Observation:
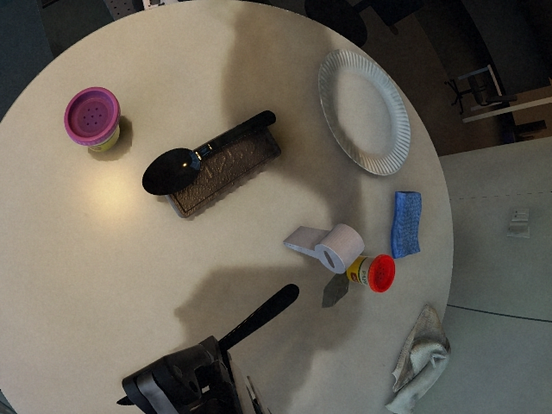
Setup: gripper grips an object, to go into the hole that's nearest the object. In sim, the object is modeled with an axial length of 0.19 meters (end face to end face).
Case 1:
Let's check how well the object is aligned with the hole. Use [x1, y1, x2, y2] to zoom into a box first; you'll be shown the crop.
[220, 190, 390, 360]
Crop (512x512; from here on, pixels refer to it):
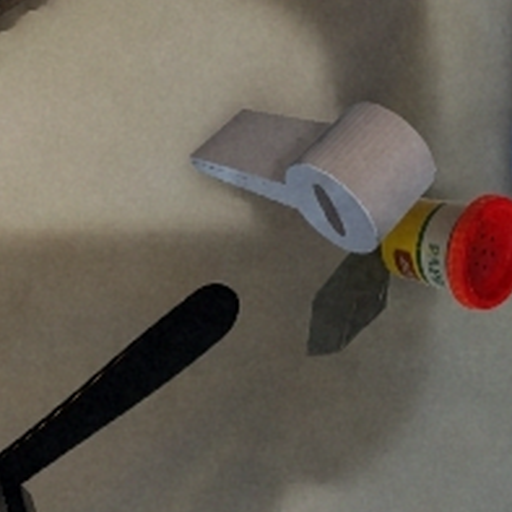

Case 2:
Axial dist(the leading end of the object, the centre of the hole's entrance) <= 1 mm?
No
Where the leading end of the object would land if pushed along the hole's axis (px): [332, 196]
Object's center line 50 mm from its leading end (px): [95, 405]

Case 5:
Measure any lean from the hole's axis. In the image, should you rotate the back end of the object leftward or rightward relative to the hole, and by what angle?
Rightward, 4°

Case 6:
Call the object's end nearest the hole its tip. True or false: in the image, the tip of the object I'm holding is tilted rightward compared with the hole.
True
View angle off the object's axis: 75°
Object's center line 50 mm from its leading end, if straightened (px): [103, 415]
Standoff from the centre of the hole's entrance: 42.9 mm
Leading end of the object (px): [235, 293]

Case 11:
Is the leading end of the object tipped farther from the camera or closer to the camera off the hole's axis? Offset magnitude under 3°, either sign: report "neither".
neither
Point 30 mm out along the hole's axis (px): [264, 275]
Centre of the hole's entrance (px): [329, 210]

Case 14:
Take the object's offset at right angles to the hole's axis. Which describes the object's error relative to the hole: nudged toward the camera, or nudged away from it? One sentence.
It's nudged toward the camera.
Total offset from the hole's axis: 9.6 mm
